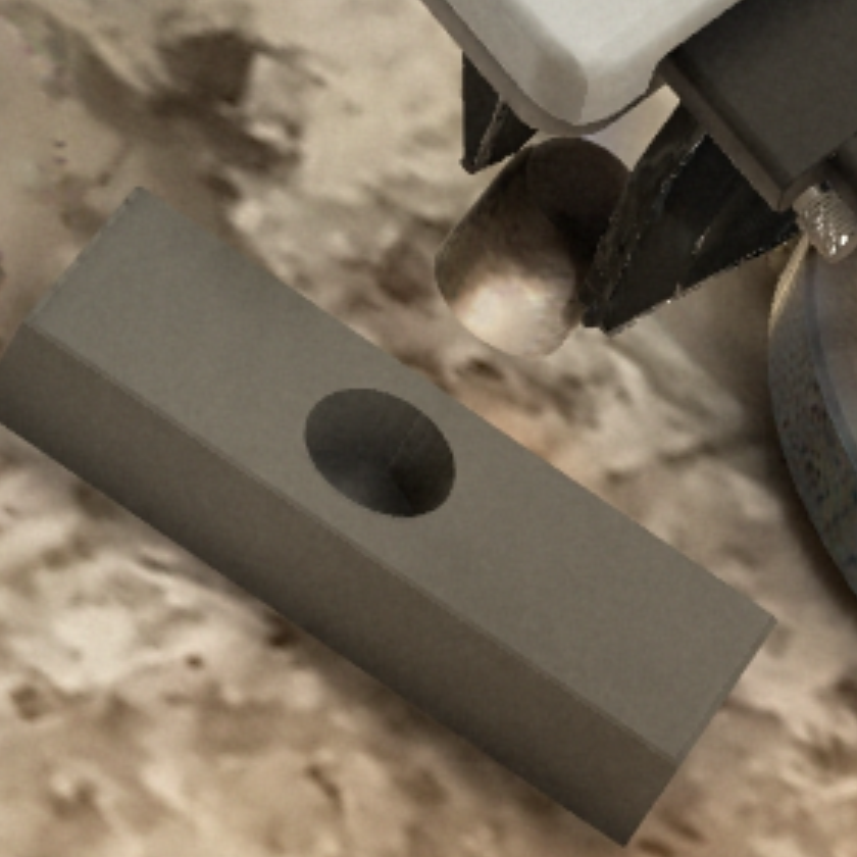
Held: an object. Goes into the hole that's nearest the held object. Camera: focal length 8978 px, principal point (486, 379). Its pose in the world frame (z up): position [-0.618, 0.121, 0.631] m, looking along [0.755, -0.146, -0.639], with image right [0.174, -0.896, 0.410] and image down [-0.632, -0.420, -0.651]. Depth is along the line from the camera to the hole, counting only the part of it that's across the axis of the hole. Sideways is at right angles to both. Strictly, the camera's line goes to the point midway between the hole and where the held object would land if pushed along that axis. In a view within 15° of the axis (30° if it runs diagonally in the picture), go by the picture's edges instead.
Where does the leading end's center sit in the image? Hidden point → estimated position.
(504, 292)

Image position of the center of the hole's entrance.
(381, 451)

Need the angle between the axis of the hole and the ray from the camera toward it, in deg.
50 degrees

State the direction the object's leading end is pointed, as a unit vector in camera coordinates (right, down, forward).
[-0.50, 0.60, 0.62]

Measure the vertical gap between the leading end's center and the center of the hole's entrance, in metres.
0.0349 m

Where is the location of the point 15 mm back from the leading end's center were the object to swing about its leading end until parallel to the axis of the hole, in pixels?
(565, 195)

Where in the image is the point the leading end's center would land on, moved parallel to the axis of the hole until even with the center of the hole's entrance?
(367, 510)

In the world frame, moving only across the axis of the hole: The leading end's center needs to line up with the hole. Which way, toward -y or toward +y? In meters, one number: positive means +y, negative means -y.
+0.0004

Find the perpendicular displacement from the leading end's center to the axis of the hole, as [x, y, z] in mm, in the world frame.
[9.5, 0.4, 0.0]

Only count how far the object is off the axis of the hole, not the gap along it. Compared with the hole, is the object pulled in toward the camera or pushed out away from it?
Pulled in

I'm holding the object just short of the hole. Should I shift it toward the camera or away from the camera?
I should shift it away from the camera.

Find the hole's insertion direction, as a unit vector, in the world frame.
[0.00, 0.00, -1.00]

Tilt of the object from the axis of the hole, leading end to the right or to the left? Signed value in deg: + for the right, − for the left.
-6

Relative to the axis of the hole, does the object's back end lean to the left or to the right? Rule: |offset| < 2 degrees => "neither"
right
